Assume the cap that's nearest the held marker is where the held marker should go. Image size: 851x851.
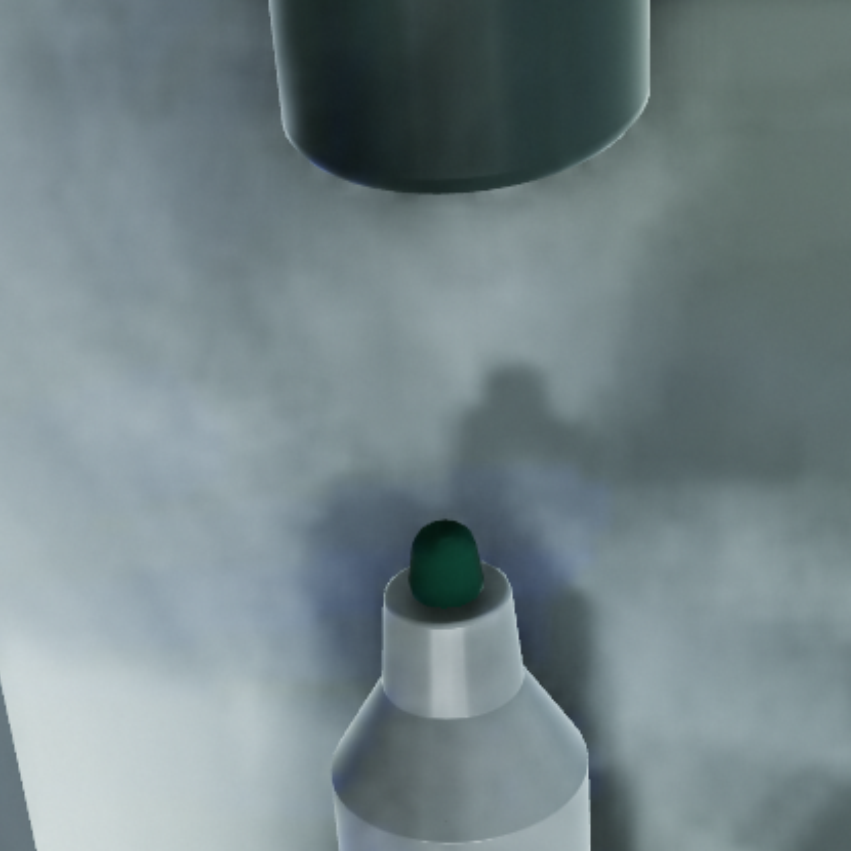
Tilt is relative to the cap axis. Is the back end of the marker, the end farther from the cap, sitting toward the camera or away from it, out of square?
Toward the camera
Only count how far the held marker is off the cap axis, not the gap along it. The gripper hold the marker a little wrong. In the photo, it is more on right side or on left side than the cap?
Left side
